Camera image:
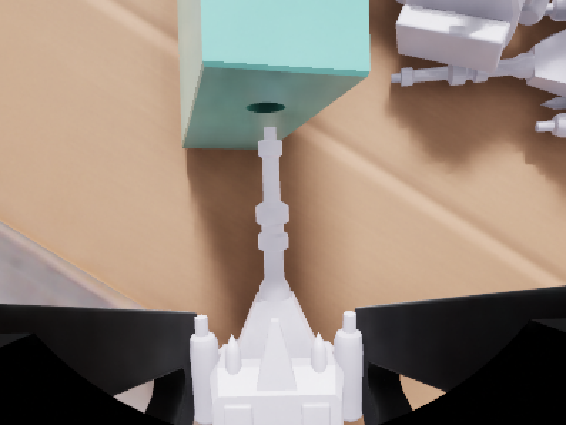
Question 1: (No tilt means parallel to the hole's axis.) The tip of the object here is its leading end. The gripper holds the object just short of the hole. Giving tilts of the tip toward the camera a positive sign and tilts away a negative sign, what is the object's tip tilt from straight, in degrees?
+11°

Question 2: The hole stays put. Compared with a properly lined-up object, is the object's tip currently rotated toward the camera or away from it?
The tip is rotated 11° toward the camera.

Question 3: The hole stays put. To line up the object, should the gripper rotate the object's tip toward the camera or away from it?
Rotate the tip 11° away from the camera.

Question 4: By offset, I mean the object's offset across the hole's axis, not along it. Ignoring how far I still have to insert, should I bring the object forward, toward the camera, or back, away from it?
I should bring it forward.
